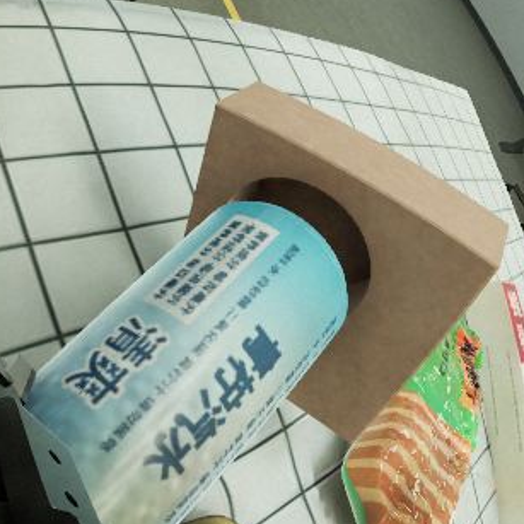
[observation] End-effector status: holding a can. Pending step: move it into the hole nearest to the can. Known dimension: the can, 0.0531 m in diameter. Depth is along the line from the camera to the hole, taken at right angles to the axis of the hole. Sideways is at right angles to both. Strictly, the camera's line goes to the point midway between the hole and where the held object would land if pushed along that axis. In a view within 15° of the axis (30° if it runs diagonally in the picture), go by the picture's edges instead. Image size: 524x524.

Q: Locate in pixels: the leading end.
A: (282, 264)

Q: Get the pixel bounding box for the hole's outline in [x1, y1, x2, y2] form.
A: [221, 177, 370, 323]

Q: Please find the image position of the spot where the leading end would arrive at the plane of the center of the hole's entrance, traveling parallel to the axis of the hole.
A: (292, 253)

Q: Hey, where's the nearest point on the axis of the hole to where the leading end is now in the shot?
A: (281, 266)

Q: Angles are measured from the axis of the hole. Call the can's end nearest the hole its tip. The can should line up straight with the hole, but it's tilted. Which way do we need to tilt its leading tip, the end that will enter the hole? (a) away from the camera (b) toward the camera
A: a

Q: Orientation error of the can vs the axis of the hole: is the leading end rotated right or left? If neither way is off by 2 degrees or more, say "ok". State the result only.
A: ok

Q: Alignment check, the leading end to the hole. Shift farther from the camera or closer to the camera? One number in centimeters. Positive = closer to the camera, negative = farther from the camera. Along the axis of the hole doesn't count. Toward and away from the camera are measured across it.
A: -0.06
